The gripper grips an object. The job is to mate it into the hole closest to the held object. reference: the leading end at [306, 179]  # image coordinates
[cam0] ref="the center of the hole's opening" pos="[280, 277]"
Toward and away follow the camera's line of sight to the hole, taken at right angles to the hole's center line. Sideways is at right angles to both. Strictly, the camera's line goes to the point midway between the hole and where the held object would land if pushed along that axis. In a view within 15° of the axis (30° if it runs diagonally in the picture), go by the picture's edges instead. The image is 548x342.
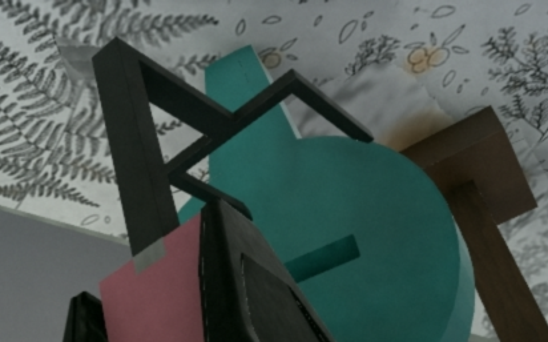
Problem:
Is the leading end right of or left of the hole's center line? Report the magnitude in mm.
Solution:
Right, 24 mm
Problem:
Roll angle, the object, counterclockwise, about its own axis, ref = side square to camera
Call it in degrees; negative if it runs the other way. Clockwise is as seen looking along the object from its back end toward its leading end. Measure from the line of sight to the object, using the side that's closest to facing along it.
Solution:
-30
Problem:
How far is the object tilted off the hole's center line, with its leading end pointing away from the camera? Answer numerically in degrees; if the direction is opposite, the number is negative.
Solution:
4
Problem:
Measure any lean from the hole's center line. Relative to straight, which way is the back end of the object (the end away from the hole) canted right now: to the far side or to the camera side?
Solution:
Camera side
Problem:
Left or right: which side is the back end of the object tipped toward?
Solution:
Left
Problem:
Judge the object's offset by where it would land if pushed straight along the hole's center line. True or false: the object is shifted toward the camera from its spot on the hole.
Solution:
False
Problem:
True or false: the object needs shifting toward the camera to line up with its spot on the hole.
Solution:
True
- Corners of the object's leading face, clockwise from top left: [245, 214], [369, 131], [374, 140], [248, 224]
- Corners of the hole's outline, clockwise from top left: [206, 296], [353, 233], [360, 256], [209, 320]
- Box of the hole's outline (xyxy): [206, 233, 360, 320]
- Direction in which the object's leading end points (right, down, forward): [0.62, 0.31, 0.73]
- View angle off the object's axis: 40 degrees
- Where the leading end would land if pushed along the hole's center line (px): [334, 219]
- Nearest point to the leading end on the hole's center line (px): [248, 241]
